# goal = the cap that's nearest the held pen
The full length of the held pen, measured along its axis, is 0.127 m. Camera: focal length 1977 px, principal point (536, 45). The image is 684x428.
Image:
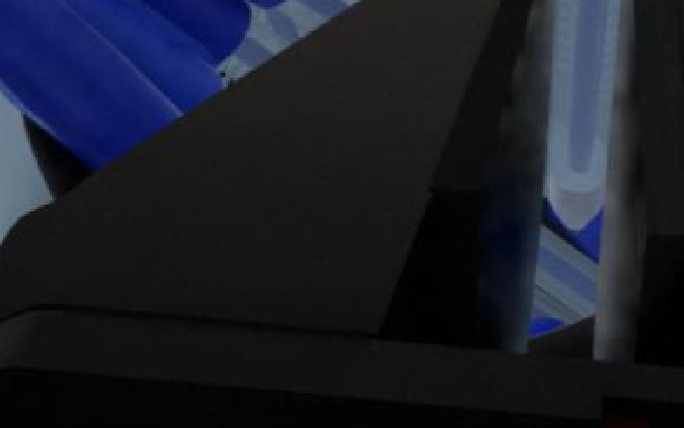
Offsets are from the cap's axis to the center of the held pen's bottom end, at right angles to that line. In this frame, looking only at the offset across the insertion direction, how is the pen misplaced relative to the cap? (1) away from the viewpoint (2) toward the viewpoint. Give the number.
1

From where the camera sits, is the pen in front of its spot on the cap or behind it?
behind

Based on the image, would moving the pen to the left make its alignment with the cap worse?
No

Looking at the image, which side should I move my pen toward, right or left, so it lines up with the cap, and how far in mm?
Left, 1 mm

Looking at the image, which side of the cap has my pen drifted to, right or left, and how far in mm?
Right, 1 mm

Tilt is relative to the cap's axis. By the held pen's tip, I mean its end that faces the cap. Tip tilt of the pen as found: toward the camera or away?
As found, the tip is tilted 5° away from the camera.

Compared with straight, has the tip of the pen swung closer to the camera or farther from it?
farther
